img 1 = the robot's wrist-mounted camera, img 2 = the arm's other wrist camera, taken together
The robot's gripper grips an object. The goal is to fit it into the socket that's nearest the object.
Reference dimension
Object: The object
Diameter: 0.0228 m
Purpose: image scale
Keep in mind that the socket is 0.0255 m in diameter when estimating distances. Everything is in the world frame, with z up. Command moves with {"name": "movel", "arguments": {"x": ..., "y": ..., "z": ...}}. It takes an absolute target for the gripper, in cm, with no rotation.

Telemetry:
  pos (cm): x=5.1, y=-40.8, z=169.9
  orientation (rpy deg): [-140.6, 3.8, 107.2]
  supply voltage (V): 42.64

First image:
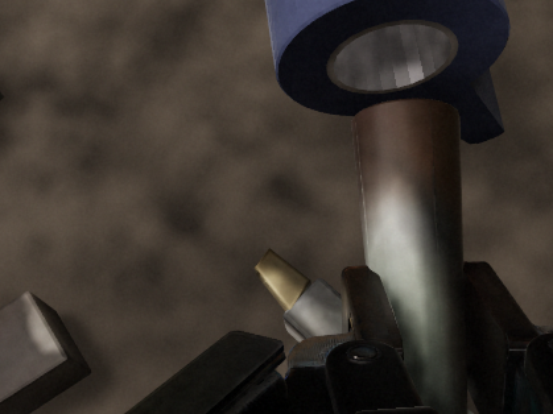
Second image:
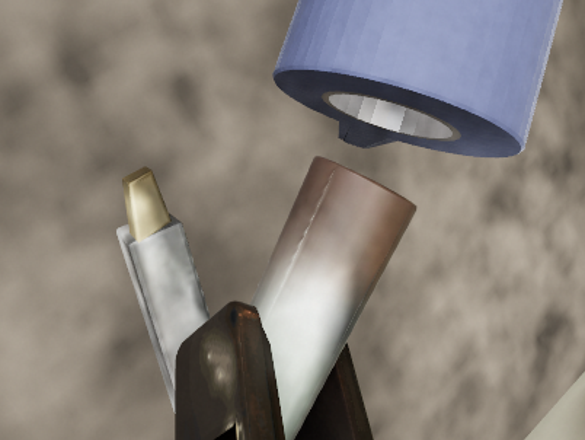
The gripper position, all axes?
x=5.1, y=-40.8, z=169.9

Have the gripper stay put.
{"name": "movel", "arguments": {"x": 5.1, "y": -40.8, "z": 169.9}}
